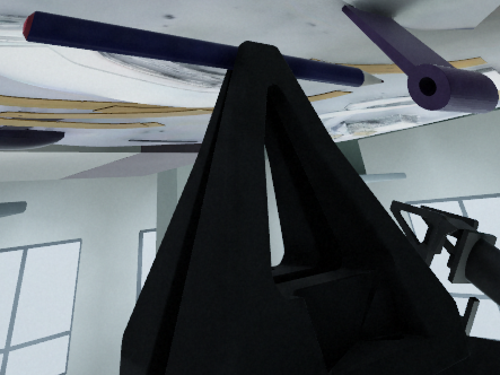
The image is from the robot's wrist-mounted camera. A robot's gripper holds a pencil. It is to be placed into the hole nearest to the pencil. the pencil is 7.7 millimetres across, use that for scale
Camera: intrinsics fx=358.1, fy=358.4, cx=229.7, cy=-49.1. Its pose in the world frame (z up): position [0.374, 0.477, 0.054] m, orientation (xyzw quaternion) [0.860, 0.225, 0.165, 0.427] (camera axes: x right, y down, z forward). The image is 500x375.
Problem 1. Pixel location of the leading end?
(383, 81)
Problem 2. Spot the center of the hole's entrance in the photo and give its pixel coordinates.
(427, 86)
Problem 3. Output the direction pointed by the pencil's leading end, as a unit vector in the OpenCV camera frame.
[0.84, 0.27, 0.48]
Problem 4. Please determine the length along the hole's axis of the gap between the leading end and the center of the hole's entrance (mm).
37
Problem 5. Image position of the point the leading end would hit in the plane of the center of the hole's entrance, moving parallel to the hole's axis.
(432, 87)
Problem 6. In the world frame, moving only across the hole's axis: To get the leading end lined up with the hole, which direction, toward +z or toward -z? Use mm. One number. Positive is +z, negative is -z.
-1
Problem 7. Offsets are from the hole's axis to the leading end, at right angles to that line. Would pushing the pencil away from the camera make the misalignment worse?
No
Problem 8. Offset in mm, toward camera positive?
2 mm
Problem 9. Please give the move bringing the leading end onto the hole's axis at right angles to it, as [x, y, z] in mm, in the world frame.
[0.0, -2.1, -1.0]
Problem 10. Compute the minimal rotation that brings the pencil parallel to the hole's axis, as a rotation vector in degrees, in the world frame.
[0, 1, 1]
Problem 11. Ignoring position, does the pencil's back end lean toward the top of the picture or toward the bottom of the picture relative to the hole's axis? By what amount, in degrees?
1.5 degrees up
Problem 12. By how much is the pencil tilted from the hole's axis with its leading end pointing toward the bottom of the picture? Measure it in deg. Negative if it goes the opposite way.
1.5
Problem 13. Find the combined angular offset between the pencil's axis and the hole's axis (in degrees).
1.6
